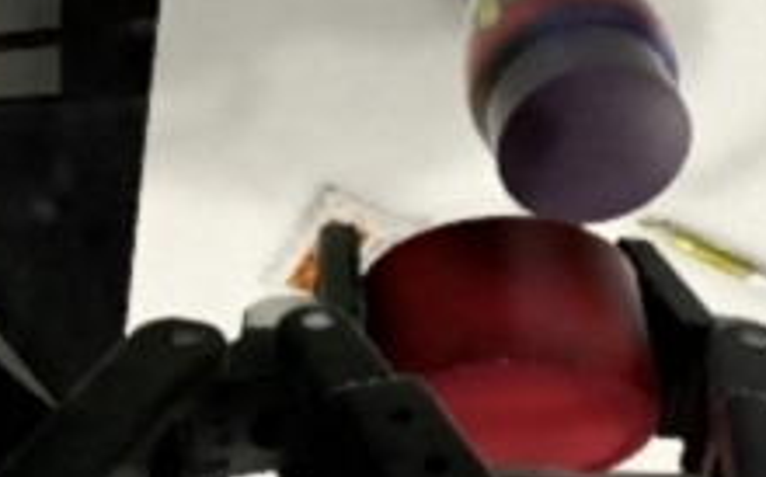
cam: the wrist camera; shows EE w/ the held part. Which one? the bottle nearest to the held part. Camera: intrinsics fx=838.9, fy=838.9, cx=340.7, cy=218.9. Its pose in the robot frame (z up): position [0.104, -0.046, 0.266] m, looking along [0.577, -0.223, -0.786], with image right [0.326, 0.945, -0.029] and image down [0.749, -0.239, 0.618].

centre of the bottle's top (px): [592, 151]
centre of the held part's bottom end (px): [491, 301]
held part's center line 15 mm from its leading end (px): [497, 371]
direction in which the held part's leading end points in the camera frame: [0.05, -0.77, 0.64]
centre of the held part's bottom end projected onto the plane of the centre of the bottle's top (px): [471, 178]
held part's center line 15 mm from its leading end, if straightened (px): [501, 360]
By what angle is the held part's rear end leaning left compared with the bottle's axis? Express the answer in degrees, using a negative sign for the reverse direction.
5
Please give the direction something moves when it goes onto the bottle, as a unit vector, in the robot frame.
[0.00, 0.00, -1.00]
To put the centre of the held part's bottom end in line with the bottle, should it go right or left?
right
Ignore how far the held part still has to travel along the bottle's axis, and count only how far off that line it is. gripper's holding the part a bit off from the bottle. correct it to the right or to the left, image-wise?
to the right
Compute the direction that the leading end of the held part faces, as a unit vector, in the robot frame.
[-0.19, 0.08, -0.98]
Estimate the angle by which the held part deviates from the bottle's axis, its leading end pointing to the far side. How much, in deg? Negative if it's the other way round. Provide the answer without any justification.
-11
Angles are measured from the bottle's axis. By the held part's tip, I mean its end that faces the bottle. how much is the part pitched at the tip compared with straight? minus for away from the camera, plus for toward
+11°
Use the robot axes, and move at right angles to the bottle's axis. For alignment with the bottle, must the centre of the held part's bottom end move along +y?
yes
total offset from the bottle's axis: 2.7 cm
